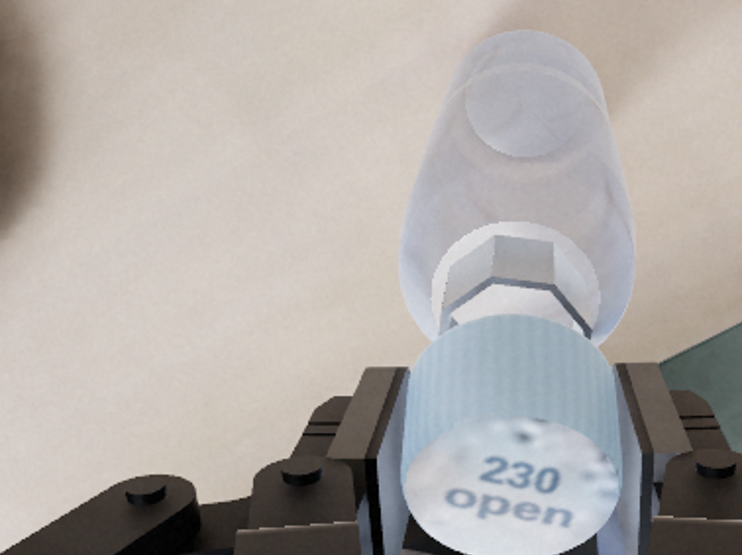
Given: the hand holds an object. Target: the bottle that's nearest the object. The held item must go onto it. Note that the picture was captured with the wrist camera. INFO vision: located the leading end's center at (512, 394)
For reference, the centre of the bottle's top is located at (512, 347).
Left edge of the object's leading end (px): (407, 390)
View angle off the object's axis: 41.3 degrees
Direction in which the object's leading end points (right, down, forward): [0.01, -0.58, 0.81]
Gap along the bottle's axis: 15.4 mm
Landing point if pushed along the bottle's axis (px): (514, 347)
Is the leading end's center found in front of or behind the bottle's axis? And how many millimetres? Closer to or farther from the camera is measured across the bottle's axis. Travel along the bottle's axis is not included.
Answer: 0.0 mm
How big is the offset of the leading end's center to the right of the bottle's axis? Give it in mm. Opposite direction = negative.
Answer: +0.2
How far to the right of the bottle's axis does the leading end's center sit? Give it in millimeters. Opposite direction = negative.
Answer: +0.2
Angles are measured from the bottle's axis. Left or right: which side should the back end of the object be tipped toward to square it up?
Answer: Left
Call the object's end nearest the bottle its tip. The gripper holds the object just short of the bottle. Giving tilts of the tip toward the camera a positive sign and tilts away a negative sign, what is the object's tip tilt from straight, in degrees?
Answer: +9.3°
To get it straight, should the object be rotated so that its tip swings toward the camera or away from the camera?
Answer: Away from the camera
